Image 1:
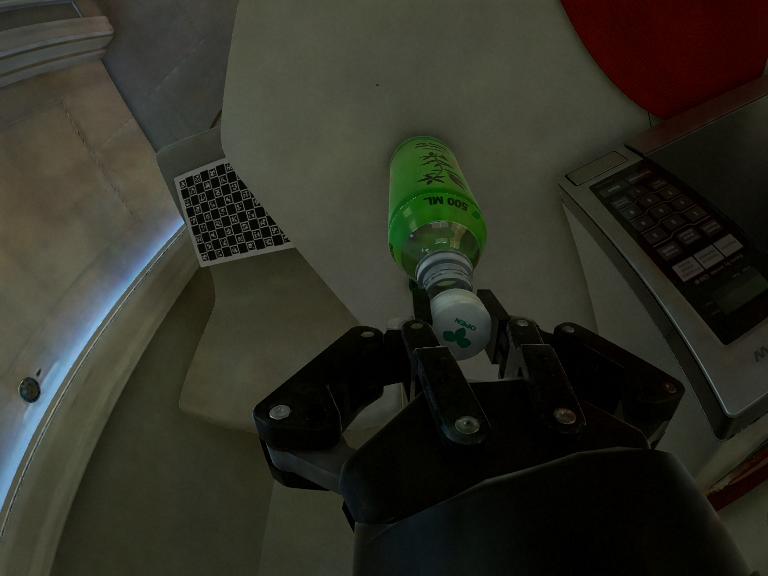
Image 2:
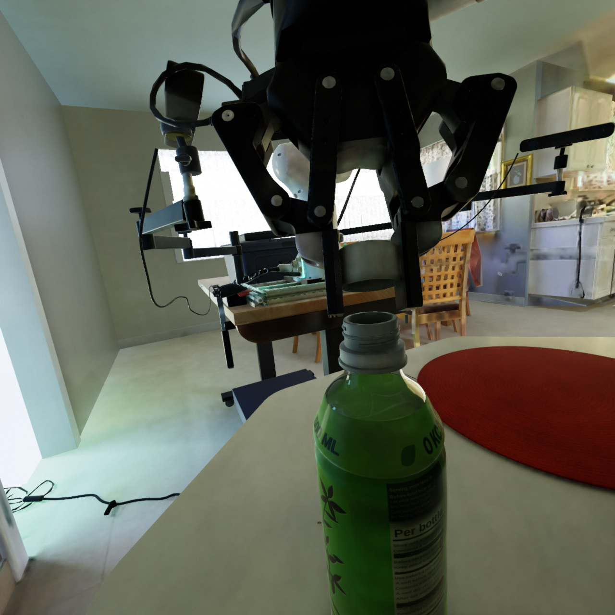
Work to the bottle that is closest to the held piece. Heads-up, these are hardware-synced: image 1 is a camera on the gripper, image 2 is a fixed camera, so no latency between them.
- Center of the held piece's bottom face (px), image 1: (454, 317)
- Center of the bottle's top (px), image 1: (448, 297)
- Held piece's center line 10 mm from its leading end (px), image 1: (457, 325)
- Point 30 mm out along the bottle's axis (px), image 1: (456, 340)
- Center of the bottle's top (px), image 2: (369, 317)
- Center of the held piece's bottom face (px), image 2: (370, 286)
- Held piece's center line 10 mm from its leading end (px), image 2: (367, 265)
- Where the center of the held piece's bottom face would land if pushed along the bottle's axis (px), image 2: (371, 317)
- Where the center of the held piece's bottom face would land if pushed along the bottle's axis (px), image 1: (450, 296)
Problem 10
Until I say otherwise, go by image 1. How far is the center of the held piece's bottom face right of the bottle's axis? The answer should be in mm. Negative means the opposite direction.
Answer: 1
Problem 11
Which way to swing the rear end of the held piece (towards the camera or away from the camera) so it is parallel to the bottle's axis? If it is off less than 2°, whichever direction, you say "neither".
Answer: Away
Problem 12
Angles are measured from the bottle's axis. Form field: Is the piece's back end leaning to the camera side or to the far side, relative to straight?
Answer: The back end leans 20° to the camera side.
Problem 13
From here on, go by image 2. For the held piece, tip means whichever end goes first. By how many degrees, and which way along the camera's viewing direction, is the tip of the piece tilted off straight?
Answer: 21° toward the camera
